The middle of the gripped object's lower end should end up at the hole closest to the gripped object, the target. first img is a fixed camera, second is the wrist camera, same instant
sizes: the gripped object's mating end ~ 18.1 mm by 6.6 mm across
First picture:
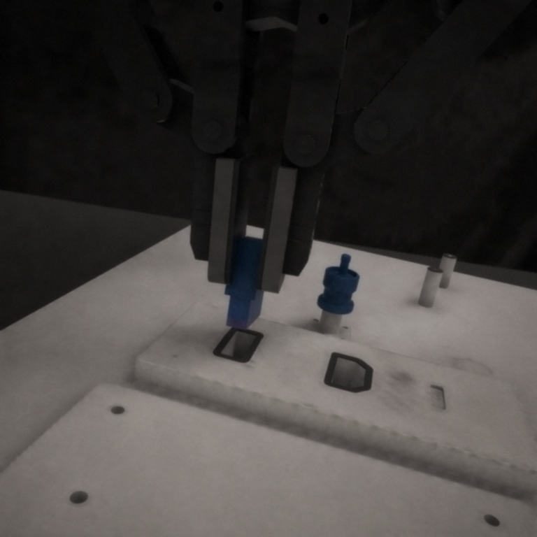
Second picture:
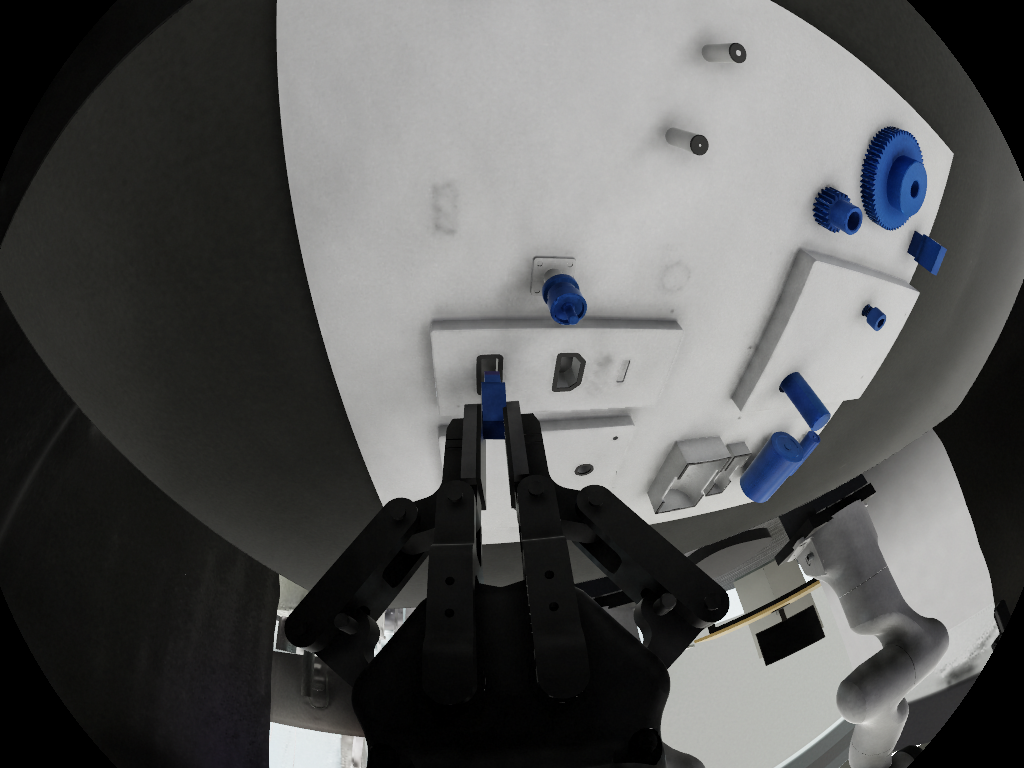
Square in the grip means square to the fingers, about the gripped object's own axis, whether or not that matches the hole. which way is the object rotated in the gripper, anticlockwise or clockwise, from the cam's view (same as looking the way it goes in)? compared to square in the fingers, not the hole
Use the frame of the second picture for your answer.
clockwise
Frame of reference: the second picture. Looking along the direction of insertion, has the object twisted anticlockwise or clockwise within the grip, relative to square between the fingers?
clockwise
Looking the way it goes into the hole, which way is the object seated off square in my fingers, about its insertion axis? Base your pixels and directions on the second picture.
Clockwise
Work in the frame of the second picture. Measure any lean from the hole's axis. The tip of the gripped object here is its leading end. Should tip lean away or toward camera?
toward
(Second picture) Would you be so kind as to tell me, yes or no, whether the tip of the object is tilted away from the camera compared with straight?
Yes
